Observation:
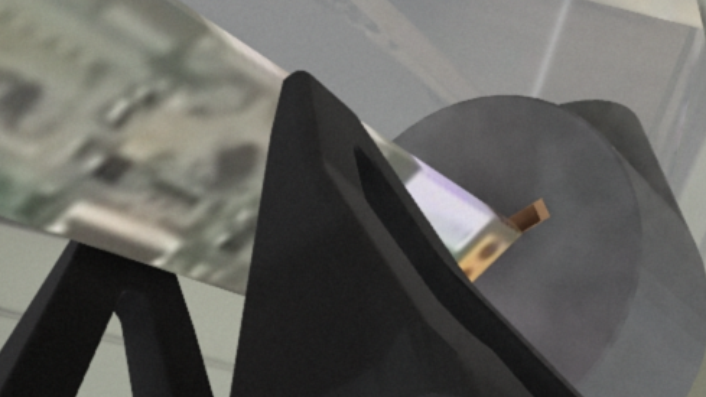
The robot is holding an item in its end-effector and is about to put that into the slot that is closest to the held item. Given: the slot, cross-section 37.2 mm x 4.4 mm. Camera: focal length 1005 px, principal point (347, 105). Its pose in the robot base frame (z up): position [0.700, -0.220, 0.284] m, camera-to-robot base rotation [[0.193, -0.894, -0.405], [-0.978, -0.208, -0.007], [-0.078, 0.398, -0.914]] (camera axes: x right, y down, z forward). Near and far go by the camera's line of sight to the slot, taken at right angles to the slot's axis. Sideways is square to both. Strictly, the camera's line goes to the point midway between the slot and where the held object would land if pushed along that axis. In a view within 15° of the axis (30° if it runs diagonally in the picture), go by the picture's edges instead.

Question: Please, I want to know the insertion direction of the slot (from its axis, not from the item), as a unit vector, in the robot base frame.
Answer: [-0.56, -0.64, -0.52]
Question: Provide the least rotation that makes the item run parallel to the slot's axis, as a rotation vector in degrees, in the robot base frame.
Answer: [-4, 3, 0]
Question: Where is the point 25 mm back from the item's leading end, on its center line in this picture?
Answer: (400, 257)
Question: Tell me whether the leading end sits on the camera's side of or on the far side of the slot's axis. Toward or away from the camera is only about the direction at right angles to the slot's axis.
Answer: Camera's side
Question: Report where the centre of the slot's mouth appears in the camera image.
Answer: (466, 255)
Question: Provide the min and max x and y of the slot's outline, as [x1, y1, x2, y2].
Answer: [395, 204, 541, 304]
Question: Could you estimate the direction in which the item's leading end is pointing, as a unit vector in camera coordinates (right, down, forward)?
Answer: [0.54, 0.36, 0.76]
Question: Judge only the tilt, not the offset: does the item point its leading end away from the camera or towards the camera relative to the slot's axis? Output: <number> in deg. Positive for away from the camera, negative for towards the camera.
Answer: 4.3
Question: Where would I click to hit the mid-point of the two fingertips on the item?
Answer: (219, 159)
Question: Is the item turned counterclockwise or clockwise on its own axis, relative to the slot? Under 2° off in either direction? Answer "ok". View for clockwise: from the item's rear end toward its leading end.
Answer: Counterclockwise
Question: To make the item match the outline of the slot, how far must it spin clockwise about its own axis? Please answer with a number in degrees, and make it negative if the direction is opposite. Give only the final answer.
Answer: 14.8
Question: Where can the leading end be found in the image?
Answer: (458, 285)
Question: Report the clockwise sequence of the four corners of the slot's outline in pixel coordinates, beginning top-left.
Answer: (395, 287), (533, 204), (541, 220), (401, 304)
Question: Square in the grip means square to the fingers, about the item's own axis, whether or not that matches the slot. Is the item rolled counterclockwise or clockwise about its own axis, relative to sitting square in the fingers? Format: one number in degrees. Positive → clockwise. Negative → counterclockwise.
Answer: -15.9
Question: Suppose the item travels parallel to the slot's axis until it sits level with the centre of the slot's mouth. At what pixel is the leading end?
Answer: (461, 287)
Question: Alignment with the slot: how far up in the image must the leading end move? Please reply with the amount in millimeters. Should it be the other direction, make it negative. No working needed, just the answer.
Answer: 6.5
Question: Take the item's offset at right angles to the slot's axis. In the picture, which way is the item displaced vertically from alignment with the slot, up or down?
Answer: Down
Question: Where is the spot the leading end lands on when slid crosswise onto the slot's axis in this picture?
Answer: (462, 252)
